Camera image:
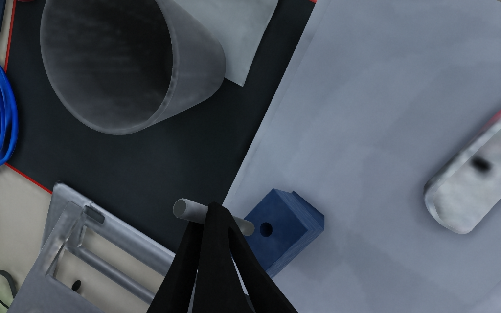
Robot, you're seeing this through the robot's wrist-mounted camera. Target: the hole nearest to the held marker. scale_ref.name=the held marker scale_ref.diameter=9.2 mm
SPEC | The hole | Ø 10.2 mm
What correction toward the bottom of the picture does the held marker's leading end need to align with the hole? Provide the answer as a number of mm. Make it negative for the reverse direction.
0.5
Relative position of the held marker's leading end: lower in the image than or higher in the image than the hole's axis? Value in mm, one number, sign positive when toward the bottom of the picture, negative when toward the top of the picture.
-0.5
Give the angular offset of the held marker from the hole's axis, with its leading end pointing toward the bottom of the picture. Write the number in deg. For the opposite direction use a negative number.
8
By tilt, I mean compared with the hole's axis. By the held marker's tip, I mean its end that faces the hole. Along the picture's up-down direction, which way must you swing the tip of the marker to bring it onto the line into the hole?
Upward
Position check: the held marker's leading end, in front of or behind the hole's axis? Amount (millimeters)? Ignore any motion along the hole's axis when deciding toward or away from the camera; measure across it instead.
1.4 mm behind
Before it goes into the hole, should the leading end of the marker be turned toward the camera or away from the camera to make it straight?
toward
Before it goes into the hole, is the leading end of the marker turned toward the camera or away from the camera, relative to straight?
away
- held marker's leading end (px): [248, 228]
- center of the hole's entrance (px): [266, 229]
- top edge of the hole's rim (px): [265, 222]
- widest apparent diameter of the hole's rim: 15 px
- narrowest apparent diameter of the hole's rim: 13 px
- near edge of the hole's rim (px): [272, 229]
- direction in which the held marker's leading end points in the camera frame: [0.47, 0.36, 0.80]
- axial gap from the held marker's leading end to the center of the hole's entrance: 20.9 mm
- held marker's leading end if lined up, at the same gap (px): [250, 229]
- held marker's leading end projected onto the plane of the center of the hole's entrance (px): [264, 228]
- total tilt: 9°
